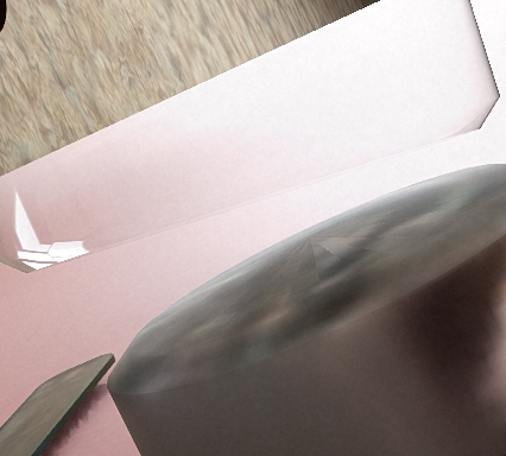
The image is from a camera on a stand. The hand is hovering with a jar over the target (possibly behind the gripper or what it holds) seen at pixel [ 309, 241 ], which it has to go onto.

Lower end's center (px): (252, 201)
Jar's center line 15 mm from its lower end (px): (221, 102)
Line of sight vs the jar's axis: 89.5°
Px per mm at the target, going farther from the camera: 1.1
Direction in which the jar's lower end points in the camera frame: [0.30, 0.95, 0.02]
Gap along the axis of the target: 8.0 mm
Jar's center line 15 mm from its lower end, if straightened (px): (207, 107)
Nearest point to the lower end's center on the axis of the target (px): (285, 190)
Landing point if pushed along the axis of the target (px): (276, 250)

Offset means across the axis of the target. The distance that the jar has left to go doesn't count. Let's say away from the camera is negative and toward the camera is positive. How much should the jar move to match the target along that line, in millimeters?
+5.5 mm

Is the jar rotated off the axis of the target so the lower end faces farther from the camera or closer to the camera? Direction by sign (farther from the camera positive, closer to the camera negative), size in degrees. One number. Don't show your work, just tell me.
-6.4

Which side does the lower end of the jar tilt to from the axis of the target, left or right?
Left

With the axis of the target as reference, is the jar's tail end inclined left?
No

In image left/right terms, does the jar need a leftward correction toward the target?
No
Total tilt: 10.2°
